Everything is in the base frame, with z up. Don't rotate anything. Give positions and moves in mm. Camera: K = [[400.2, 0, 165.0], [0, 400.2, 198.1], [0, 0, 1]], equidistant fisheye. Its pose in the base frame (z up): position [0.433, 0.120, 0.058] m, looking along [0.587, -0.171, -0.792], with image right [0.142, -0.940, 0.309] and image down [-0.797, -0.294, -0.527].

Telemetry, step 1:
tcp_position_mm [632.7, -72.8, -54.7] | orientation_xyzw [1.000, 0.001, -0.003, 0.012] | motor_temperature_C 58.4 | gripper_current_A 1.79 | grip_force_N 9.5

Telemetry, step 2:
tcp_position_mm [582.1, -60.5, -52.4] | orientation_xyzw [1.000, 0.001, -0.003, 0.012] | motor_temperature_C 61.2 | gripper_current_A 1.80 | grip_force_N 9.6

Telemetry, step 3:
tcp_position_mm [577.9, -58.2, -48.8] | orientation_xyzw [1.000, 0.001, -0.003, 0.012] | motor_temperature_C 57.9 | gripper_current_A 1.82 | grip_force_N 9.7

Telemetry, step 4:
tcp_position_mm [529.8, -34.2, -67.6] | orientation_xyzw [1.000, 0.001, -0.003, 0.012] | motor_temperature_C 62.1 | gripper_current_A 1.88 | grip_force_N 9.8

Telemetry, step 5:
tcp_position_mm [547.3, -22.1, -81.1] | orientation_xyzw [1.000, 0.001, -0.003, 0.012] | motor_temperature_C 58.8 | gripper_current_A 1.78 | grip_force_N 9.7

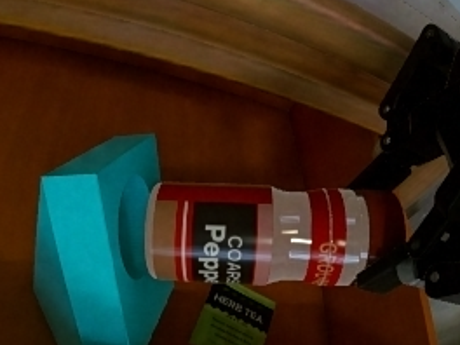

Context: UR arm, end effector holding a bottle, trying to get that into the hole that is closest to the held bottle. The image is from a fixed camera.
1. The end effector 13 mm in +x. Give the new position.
[560.3, -22.1, -81.1]
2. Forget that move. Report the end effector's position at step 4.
[529.8, -34.2, -67.6]
